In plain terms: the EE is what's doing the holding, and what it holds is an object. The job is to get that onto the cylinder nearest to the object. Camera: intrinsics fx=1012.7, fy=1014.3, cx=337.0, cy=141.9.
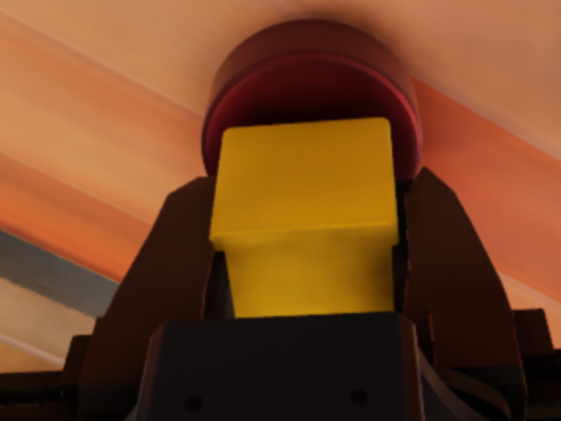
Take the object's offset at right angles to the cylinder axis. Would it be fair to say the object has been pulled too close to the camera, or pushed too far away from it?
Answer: pushed
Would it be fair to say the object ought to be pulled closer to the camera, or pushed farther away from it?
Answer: pulled
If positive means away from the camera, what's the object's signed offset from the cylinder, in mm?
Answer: +3.1 mm
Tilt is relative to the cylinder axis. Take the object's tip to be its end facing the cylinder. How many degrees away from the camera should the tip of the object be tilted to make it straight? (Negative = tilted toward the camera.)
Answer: 5°
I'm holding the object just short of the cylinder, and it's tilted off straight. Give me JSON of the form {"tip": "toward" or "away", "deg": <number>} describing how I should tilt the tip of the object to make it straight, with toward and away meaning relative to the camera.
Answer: {"tip": "away", "deg": 5}
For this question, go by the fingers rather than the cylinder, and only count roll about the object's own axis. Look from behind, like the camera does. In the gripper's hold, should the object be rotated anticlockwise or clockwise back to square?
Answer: It should be rotated clockwise by 2 degrees.
